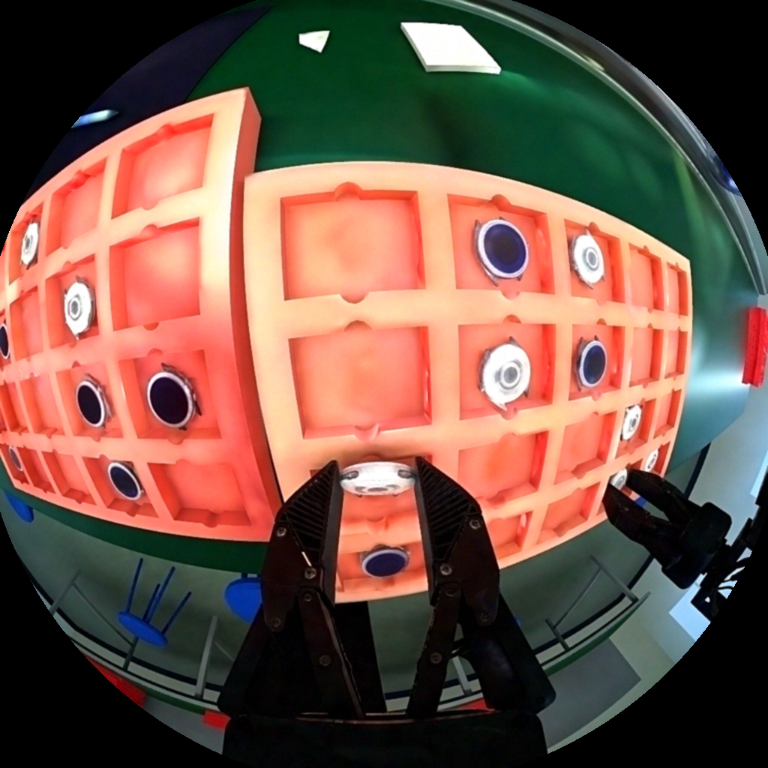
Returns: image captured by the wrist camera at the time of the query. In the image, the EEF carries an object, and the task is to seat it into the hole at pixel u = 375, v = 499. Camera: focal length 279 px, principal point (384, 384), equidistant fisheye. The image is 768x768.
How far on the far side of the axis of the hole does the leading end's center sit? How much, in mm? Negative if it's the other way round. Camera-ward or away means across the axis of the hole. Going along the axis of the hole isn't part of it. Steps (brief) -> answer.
Leading end at (377, 472), hole at (375, 499)
Gap along the axis ≈ 18.0 mm
Pushed straight in, it lands at (373, 457)
Its miss has a component of 41.9 px towards the camera
Scale that way ≈ 1.25 px/mm
Offset = 41.9 / 1.25 = 33.5 mm
Answer: -33.5
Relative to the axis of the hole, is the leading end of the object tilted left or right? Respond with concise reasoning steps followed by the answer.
Leading end at (377, 472)
10 mm back along its center line: (377, 489)
If it were straight, that would be at (380, 482)
The difference has a component of 3.6 px left
At about 1.85 px/mm, that's 3.6 / 1.85 = 1.9 mm
Its back end leans asin(1.9 / 10) = 11° that way, so its leading end points right
Answer: right
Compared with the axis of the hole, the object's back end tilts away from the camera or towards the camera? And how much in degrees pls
38° away
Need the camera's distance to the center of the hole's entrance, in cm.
19.3 cm
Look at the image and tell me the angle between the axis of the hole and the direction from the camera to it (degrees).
39
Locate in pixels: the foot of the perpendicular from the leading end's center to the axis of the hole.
(379, 516)
